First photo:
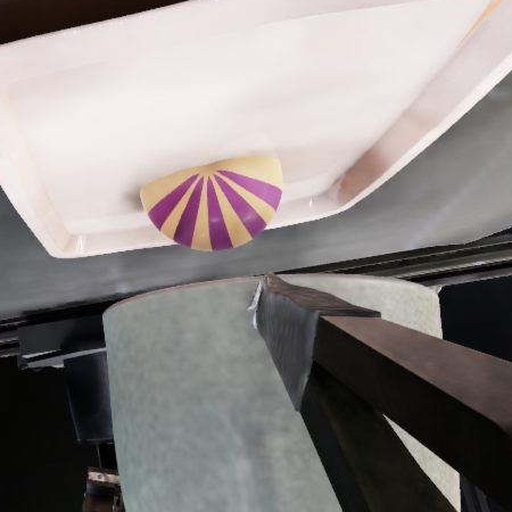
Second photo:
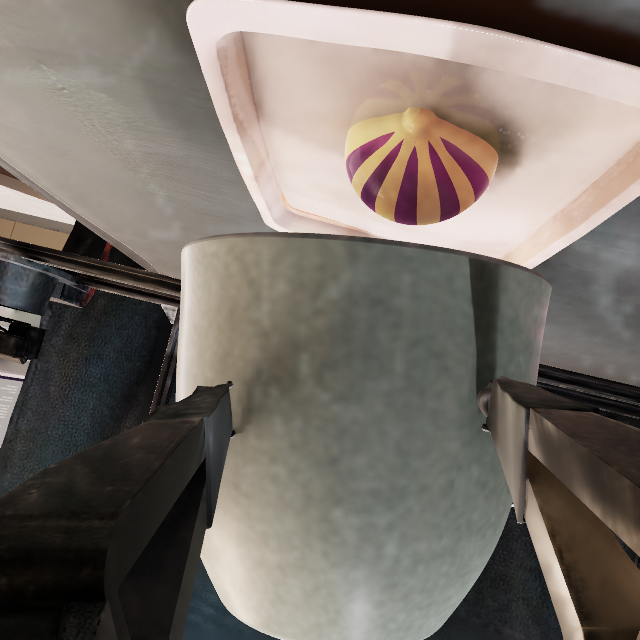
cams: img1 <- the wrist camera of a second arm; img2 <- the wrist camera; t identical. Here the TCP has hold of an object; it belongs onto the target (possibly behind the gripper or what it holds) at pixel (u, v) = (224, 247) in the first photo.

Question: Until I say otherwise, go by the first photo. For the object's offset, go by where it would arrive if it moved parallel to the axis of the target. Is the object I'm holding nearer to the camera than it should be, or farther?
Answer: It's farther than it should be.
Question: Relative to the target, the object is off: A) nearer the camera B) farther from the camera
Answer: B
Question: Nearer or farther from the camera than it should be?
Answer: farther
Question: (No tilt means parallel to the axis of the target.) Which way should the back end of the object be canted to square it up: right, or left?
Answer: It should be canted right.
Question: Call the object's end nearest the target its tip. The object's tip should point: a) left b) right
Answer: a
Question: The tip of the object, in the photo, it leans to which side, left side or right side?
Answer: right
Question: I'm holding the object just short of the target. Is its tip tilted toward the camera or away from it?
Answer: Away from the camera.
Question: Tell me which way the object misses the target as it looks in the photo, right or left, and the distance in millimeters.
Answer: Right, 8.5 millimeters
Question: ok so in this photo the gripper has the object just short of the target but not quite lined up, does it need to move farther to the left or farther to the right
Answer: farther to the left
